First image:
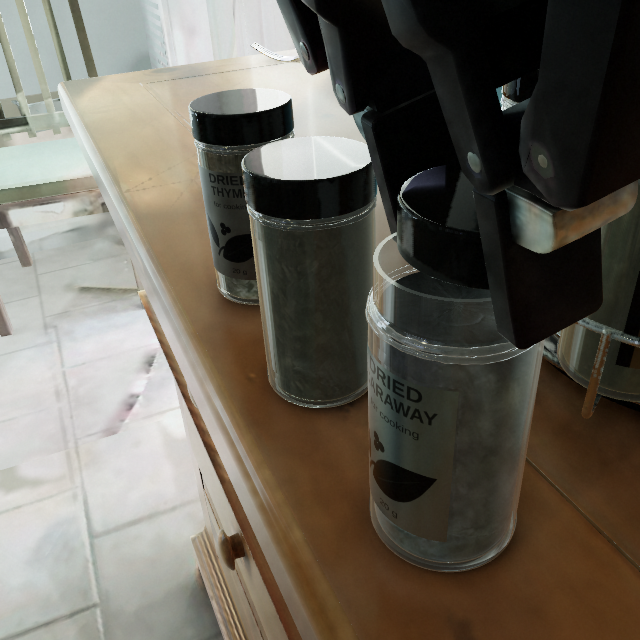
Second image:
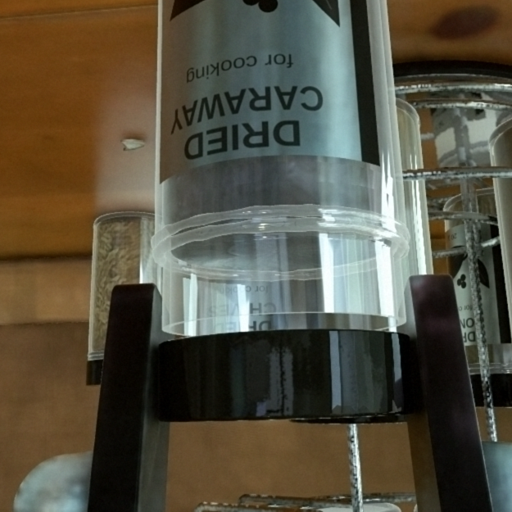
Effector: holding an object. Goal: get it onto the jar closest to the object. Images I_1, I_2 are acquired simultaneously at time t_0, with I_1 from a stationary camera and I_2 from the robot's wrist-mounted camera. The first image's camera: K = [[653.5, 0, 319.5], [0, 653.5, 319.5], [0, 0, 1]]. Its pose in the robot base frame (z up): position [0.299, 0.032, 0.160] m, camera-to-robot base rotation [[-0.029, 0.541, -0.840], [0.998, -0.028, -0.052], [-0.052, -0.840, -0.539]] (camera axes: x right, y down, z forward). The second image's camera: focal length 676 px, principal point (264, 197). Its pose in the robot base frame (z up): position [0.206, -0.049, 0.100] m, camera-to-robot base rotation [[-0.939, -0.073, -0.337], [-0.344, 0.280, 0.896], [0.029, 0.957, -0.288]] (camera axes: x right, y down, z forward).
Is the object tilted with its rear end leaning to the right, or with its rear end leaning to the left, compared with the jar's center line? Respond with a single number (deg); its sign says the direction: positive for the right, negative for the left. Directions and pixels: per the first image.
-0.4

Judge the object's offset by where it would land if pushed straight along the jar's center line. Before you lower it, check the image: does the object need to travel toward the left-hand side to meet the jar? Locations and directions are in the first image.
Yes

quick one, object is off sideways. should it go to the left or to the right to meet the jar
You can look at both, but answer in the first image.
to the left

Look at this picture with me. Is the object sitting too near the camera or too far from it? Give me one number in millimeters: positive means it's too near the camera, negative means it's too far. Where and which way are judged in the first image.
-4.6 mm

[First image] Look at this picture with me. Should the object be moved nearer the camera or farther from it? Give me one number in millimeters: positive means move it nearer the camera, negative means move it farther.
+4.6 mm

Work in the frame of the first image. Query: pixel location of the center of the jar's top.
(459, 257)

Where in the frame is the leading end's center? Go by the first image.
(492, 243)

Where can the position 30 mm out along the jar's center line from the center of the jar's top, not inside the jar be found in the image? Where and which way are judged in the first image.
(468, 127)

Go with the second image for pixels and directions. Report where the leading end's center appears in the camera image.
(283, 342)

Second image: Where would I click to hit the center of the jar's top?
(283, 327)

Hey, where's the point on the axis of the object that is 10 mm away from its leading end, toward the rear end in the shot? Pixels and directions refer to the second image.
(286, 401)

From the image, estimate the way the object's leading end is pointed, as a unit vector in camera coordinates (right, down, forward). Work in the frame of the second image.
[-0.03, -0.95, 0.30]

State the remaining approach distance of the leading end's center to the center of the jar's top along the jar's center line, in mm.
1.8 mm

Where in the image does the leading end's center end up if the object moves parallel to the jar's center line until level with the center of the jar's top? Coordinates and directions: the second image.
(283, 332)

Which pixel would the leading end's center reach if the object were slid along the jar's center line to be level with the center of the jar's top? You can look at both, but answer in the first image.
(491, 250)

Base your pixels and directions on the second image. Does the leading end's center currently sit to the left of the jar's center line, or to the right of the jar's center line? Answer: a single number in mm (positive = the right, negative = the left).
-0.1

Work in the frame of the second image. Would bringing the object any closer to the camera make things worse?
No

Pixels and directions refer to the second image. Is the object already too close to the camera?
No
